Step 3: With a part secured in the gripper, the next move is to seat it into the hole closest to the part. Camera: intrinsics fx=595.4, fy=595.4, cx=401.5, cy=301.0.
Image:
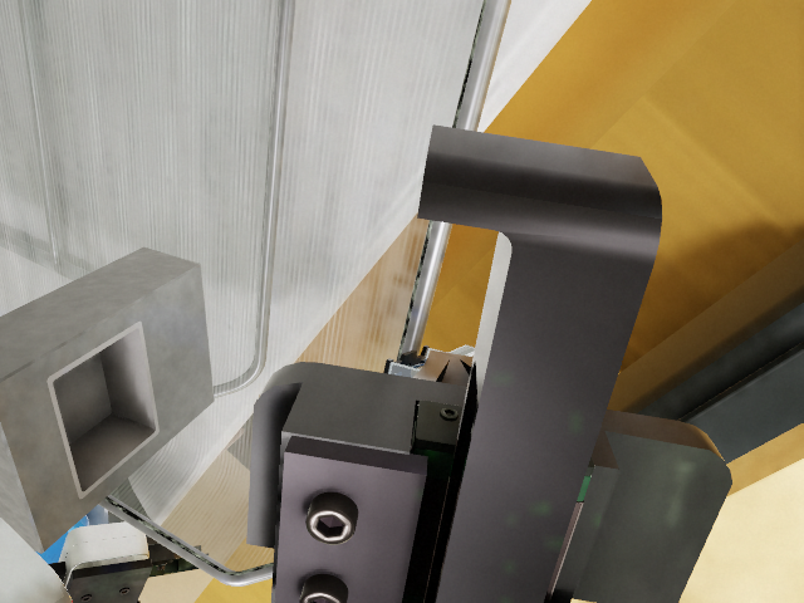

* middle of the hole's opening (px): (110, 409)
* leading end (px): (395, 403)
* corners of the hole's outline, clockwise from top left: (51, 381), (138, 327), (156, 430), (82, 493)
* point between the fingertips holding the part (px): (448, 415)
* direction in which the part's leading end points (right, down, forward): [-0.89, -0.28, 0.37]
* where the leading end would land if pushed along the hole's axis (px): (157, 323)
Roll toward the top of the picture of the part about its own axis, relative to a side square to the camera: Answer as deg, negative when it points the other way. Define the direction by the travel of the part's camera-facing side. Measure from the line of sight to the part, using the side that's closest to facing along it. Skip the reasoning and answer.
-21
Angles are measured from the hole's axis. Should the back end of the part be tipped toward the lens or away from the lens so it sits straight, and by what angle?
Away from the lens, 4°
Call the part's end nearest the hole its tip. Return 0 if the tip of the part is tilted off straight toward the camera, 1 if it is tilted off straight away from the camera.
1
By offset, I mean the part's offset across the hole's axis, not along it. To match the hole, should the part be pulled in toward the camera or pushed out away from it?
Pulled in
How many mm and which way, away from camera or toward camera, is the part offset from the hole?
2.4 mm away from the camera.
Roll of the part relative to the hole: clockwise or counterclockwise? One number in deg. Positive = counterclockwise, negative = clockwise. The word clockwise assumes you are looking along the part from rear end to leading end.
-21
